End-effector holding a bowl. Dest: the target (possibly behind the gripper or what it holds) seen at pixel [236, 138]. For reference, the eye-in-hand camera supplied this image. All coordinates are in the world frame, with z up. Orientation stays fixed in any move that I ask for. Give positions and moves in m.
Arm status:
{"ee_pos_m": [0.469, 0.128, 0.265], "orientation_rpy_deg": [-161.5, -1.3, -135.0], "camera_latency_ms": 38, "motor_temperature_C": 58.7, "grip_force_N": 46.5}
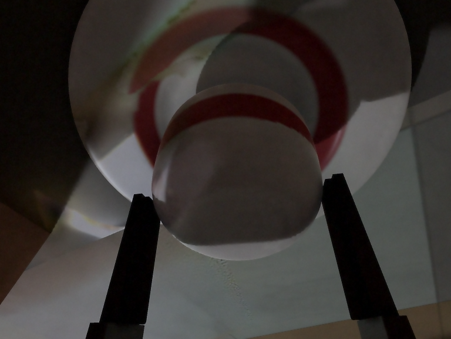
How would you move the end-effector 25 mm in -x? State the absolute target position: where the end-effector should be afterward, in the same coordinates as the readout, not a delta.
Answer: [0.444, 0.128, 0.265]
